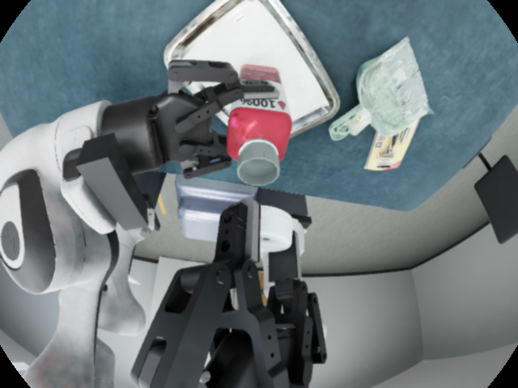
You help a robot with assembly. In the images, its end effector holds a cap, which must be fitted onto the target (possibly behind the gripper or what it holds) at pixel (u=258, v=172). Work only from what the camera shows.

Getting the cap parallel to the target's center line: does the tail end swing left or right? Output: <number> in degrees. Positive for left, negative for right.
-6

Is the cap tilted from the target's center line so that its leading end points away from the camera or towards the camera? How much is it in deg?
Towards, 4°
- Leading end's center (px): (262, 219)
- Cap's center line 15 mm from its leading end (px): (260, 239)
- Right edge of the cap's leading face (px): (292, 222)
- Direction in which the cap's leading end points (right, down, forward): [0.11, -0.85, 0.52]
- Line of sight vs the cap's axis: 66°
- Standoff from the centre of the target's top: 44.1 mm
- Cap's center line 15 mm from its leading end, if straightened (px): (262, 239)
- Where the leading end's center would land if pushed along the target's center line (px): (262, 170)
